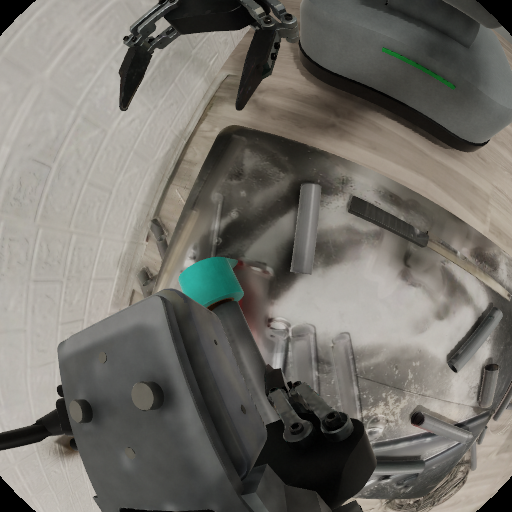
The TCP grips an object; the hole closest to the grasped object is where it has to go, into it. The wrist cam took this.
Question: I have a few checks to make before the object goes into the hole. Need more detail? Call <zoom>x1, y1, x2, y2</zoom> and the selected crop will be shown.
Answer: <zoom>170, 270, 300, 400</zoom>
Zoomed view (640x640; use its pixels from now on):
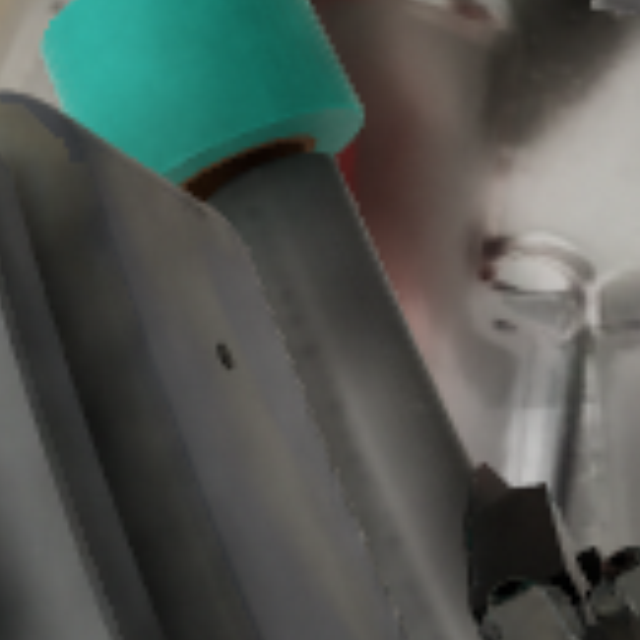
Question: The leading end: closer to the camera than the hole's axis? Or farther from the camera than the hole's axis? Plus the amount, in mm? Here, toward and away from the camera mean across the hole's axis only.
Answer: Hard to tell from this view: somewhere between 7.0 mm closer and 8.0 mm farther. I'd look again from closer, or from another side.
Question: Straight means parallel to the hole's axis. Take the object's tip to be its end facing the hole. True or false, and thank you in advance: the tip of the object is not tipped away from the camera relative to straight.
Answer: False
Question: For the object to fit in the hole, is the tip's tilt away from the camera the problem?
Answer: Yes
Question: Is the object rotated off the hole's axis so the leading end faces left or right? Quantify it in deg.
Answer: right, 3°
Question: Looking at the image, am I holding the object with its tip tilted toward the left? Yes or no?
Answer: No
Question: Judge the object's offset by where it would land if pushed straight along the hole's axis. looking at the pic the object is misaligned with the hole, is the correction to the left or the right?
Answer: to the left
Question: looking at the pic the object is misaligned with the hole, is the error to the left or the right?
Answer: to the right
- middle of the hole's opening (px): (239, 176)
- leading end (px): (271, 186)
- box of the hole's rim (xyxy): [172, 141, 304, 208]
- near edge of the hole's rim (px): (230, 159)
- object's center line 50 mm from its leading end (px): (385, 454)
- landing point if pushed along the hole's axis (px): (261, 165)
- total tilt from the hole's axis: 7°
